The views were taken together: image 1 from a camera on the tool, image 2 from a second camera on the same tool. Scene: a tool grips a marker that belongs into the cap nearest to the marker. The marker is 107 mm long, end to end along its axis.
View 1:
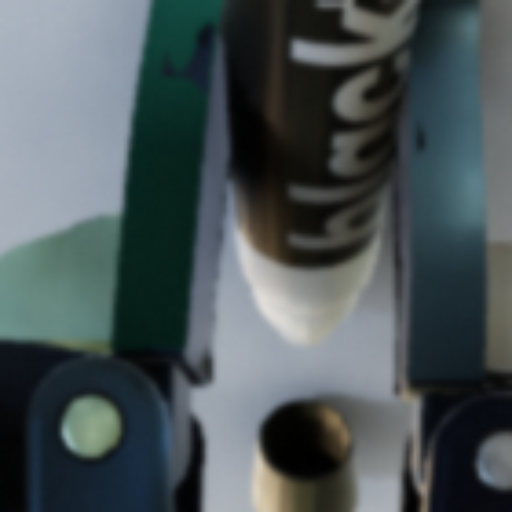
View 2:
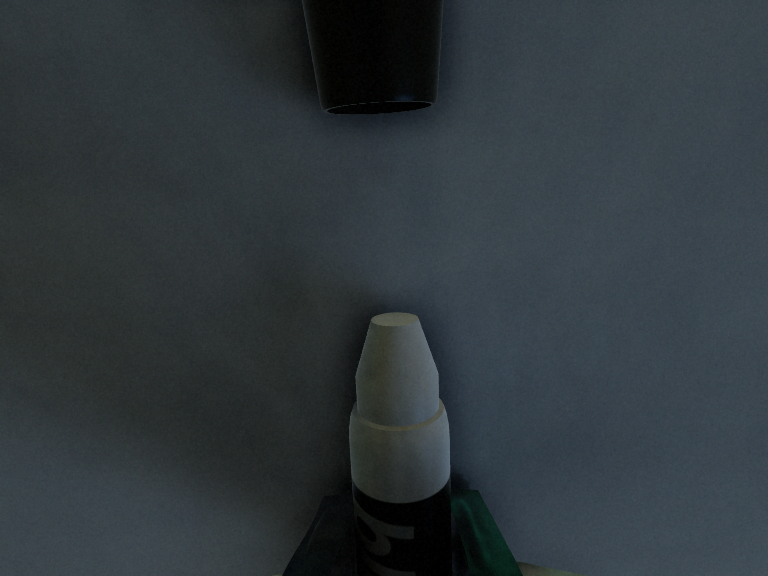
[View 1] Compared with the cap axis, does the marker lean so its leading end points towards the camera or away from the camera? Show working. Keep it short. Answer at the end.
If it were straight, the marker would be seen about 34° from end-on
It's seen about 29° from end-on
Its tail end leans 34 - 29 = 5° towards the camera, so its leading end points away from the camera
Answer: Away
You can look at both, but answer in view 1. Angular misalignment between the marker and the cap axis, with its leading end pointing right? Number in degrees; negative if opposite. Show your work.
Leading end at [304, 320]
50 mm back along its center line: [314, 82]
If it were straight, that would be at [310, 52]
The difference has a component of 4.6 px right
At about 9.56 px/mm, that's 4.6 / 9.56 = 0.5 mm
Its tail end leans asin(0.5 / 50) = 1° that way, so its leading end points left
Answer: -1
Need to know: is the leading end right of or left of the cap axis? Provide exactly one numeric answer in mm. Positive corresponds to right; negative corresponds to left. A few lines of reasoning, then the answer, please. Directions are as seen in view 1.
Leading end at [304, 320], cap at [306, 439]
Gap along the axis ≈ 32.7 mm
Pushed straight in, it lands at [303, 427]
Its miss has a component of 2.2 px left
Scale that way ≈ 5.95 px/mm
Offset = 2.2 / 5.95 = 0.4 mm
Answer: -0.4
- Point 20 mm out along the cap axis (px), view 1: [306, 379]
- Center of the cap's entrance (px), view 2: [379, 108]
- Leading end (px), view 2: [394, 318]
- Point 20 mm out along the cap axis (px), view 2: [387, 247]
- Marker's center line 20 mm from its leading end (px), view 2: [398, 425]
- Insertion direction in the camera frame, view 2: [-0.06, -0.95, -0.30]
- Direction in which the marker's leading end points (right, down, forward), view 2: [-0.04, -0.98, -0.21]
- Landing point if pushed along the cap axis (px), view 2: [382, 109]
